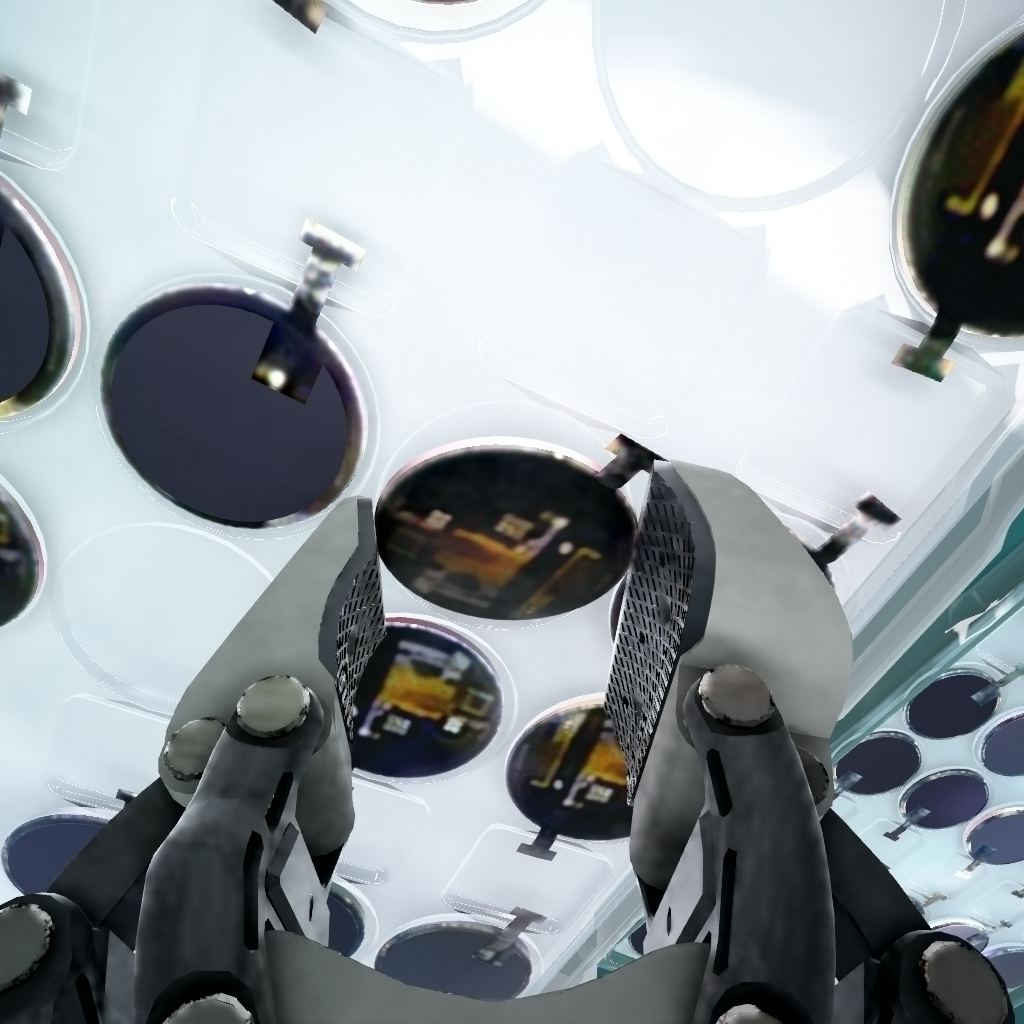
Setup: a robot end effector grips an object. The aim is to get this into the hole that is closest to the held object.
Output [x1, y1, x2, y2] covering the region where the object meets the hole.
[310, 170, 780, 640]
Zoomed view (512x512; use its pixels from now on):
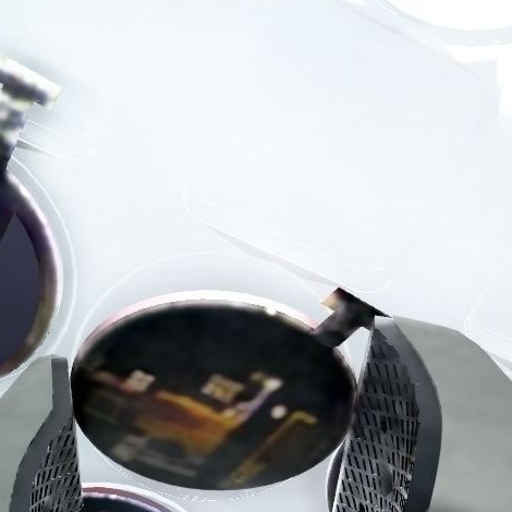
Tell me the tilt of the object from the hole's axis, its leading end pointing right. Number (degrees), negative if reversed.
1
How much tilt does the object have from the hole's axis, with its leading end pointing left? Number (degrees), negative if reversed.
-1
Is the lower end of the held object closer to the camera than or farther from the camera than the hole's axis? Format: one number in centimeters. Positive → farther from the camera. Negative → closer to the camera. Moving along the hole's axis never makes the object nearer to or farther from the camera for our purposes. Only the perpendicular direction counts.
-0.30
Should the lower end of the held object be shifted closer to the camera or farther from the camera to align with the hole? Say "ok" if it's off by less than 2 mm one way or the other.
farther
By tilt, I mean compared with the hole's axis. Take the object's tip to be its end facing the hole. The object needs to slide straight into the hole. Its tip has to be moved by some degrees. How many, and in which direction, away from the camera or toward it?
18 degrees, away from the camera.
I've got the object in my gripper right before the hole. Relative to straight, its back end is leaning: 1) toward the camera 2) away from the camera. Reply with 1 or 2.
2
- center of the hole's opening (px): (212, 382)
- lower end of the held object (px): (213, 394)
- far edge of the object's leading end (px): (212, 477)
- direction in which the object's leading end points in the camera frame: [0.04, -0.73, 0.68]
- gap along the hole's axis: 0.91 cm
